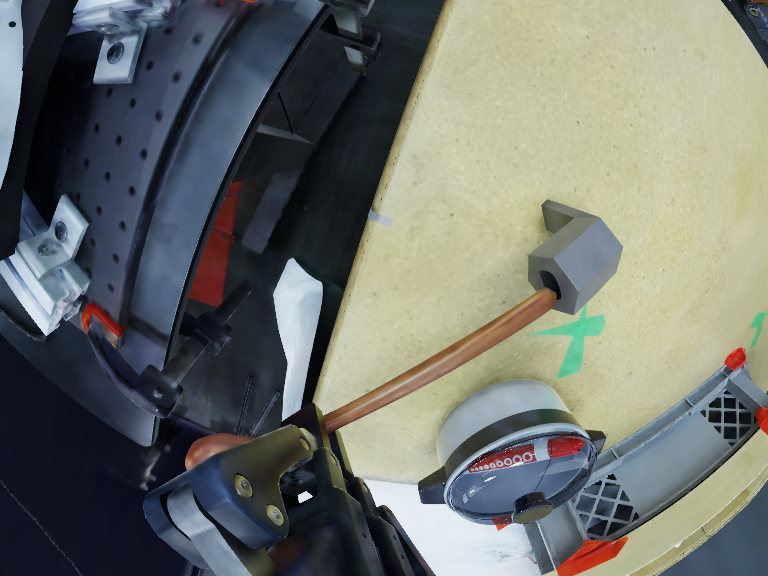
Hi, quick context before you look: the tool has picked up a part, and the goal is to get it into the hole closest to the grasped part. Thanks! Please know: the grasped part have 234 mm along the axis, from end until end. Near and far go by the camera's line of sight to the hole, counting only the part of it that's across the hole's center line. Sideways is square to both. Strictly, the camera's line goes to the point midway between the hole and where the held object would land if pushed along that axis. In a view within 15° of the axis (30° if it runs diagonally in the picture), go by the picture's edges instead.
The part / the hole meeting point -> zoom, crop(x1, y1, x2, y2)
crop(500, 240, 600, 340)
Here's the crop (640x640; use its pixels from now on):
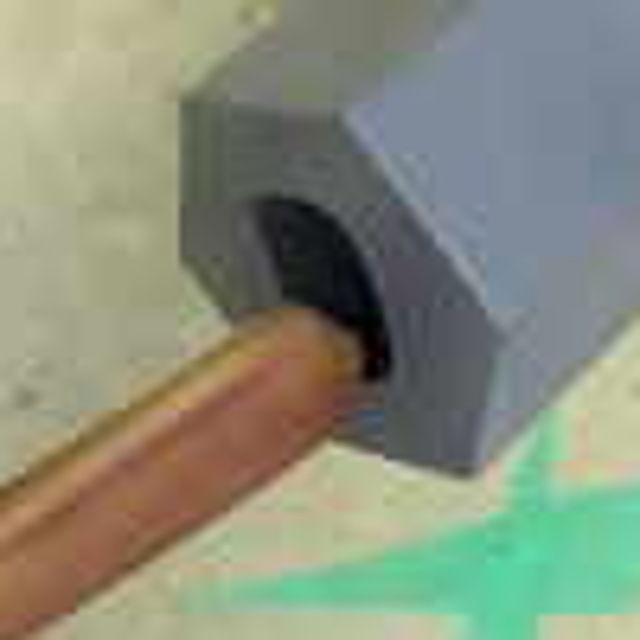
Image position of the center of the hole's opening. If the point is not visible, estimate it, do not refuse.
(327, 291)
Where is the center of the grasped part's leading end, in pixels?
(353, 342)
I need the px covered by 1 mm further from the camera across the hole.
6.7
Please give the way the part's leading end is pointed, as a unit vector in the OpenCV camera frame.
[0.86, -0.50, -0.03]
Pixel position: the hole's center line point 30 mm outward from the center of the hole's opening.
(54, 521)
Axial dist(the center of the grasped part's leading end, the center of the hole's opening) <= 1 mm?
Yes
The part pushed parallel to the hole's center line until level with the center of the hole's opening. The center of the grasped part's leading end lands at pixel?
(357, 338)
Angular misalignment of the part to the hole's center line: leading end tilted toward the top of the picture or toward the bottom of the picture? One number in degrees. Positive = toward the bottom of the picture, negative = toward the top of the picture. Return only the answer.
+6
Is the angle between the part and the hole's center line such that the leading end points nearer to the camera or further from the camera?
Nearer
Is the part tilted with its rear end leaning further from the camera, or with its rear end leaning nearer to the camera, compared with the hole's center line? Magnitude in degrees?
8° further
